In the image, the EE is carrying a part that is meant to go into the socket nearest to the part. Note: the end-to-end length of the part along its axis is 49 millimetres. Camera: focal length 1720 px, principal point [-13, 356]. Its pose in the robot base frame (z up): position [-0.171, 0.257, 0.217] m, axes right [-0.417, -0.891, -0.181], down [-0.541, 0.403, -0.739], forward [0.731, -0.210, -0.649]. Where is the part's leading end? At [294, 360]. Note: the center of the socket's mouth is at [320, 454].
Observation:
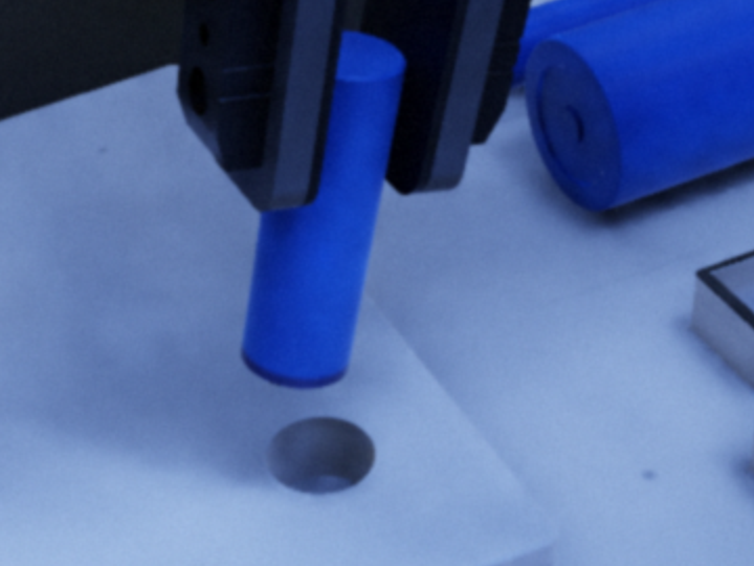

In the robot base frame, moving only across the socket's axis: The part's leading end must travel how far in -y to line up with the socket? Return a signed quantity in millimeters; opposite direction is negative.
2.9
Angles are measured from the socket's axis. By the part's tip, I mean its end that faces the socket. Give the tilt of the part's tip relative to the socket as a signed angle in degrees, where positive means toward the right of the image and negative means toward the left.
-12°
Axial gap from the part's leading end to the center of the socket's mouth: 21.4 mm
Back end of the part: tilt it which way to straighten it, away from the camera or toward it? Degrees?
Toward the camera, 9°
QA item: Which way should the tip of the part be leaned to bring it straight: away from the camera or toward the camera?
The tip should be leaned 9° away from the camera.
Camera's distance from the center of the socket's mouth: 27.6 cm
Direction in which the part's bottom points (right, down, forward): [-0.04, 0.83, 0.56]
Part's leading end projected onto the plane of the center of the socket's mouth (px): [303, 460]
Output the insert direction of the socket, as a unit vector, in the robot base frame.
[0.00, 0.00, -1.00]
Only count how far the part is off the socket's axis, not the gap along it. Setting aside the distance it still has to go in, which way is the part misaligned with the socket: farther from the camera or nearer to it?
Nearer
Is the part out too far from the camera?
No
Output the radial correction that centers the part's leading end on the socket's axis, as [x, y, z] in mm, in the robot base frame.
[-0.3, -2.9, 0.0]
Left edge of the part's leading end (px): [240, 355]
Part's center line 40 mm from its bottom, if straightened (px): [275, 139]
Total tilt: 15°
